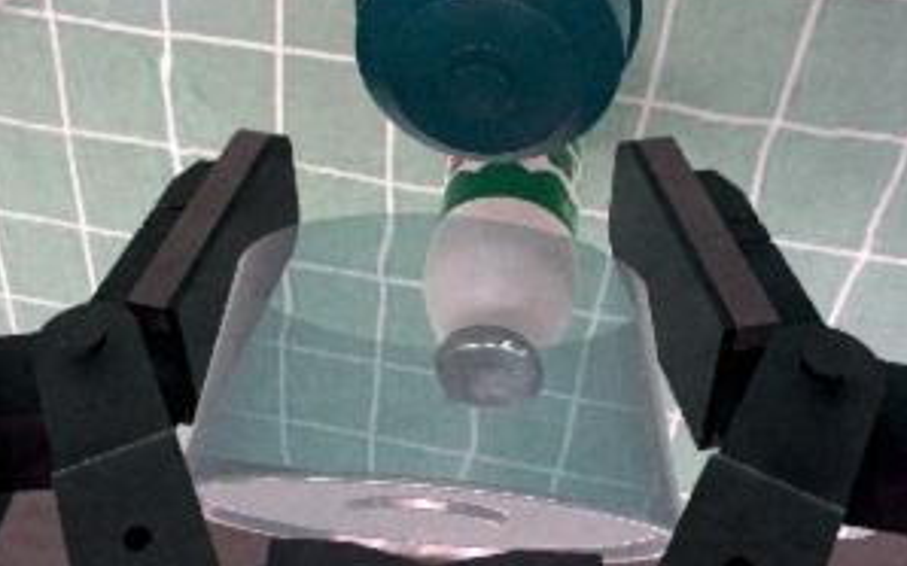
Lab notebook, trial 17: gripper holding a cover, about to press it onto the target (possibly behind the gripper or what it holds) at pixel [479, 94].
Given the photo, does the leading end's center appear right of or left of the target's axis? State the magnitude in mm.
0 mm

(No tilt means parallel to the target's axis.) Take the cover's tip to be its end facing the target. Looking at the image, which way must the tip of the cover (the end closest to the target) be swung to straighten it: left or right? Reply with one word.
right

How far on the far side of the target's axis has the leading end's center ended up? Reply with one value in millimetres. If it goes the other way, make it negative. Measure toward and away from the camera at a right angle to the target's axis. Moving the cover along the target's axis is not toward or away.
-2

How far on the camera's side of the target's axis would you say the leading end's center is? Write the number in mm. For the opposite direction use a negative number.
2

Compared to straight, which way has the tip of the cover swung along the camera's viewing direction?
Toward the camera

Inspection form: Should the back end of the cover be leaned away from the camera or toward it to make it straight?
The back end should be leaned 25° toward the camera.
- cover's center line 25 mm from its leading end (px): [425, 515]
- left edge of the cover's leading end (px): [238, 274]
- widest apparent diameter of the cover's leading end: 411 px
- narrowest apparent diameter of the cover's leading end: 135 px
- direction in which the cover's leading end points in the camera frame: [0.09, -0.88, 0.47]
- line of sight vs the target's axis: 36°
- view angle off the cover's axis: 71°
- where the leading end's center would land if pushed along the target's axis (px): [477, 85]
